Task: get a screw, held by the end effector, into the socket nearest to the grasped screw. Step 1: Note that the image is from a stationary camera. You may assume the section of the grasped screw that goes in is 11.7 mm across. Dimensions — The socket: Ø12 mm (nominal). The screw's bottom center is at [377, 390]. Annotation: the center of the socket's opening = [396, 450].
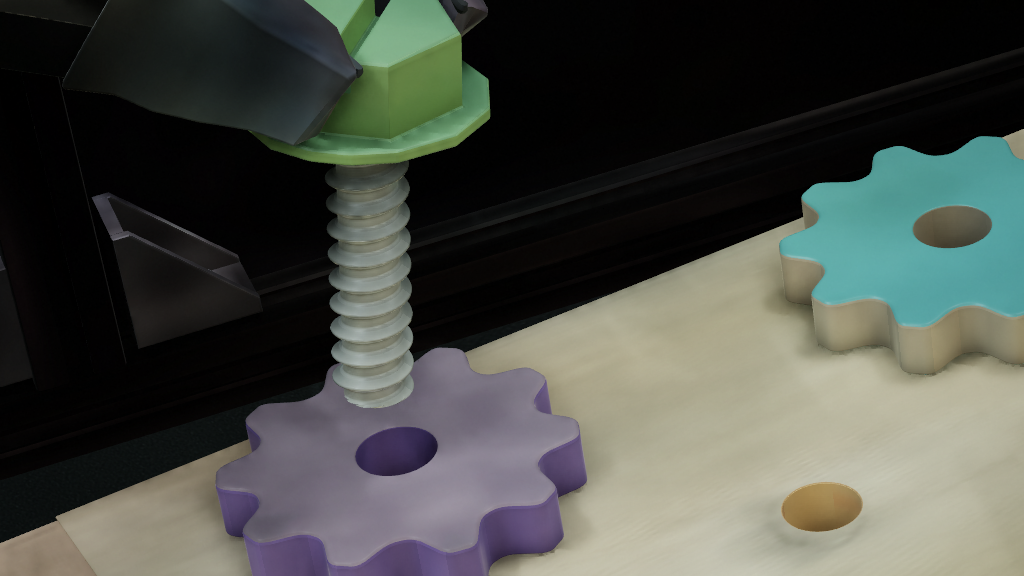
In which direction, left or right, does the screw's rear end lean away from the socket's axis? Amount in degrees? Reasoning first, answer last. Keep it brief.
Bottom at [377, 390]
50 mm back along its center line: [367, 77]
If it were straight, that would be at [317, 91]
The difference has a component of 51.9 px right
At about 7.34 px/mm, that's 51.9 / 7.34 = 7.1 mm
Its rear end leans asin(7.1 / 50) = 8° that way, so its bottom points left
Final answer: 8° right
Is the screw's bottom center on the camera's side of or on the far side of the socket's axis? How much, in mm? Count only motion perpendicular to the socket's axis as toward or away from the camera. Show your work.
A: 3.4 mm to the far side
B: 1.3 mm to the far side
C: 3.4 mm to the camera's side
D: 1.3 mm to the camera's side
Bottom at [377, 390], socket at [396, 450]
Gap along the axis ≈ 10.0 mm
Pushed straight in, it lands at [388, 446]
Its miss has a component of 5.0 px away from the camera
Scale that way ≈ 3.95 px/mm
Offset = 5.0 / 3.95 = 1.3 mm
Final answer: B
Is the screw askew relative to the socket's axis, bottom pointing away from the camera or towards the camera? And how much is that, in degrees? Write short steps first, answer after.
If it were straight, the screw would be seen about 56° from end-on
It's seen about 59° from end-on
Its rear end leans 59 - 56 = 3° away from the camera, so its bottom points towards the camera
Final answer: 3° towards
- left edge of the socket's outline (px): [355, 458]
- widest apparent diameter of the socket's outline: 83 px
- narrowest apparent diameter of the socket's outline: 47 px
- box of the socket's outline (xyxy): [355, 425, 436, 475]
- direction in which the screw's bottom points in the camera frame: [0.01, 0.87, 0.49]
